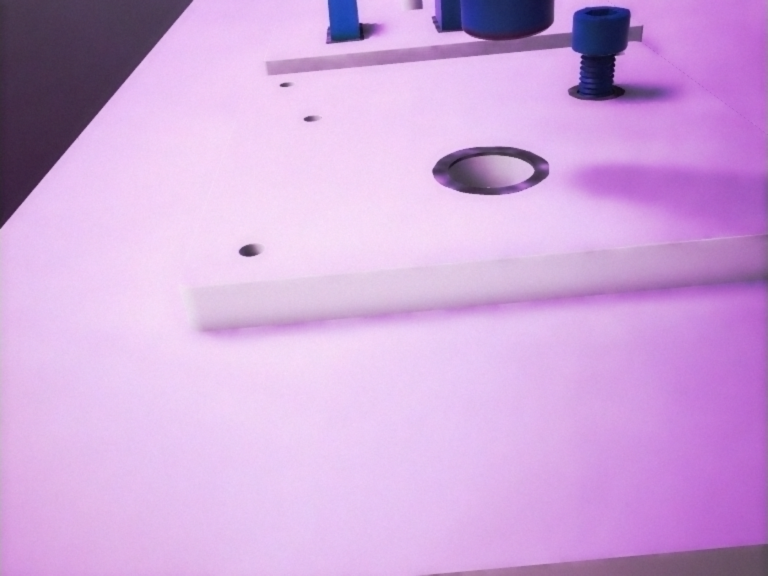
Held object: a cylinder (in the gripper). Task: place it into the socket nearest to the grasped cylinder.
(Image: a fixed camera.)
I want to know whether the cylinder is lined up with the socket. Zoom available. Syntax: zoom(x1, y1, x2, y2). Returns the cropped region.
zoom(380, 0, 640, 260)
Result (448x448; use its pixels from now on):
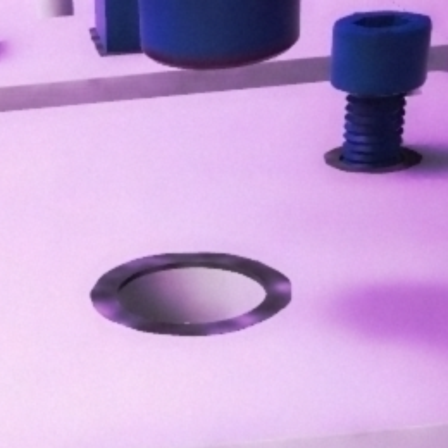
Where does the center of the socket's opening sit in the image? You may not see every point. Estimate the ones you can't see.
(190, 291)
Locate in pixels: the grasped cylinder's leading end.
(219, 44)
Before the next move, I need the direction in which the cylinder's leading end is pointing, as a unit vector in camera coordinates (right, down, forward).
[0.12, 0.79, 0.60]
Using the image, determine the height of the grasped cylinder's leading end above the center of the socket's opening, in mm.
27
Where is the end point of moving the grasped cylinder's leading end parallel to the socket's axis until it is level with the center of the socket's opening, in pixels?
(216, 291)
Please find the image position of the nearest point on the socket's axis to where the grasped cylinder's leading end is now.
(191, 45)
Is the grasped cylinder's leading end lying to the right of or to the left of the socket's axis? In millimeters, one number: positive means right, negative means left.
+3
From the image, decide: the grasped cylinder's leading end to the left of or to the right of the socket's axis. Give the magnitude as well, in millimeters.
3 mm right
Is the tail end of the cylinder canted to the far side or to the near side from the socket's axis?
Near side
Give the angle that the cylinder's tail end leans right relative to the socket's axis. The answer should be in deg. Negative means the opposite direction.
-1.8
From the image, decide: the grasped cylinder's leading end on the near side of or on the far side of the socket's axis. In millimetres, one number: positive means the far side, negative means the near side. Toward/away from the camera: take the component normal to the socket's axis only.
0
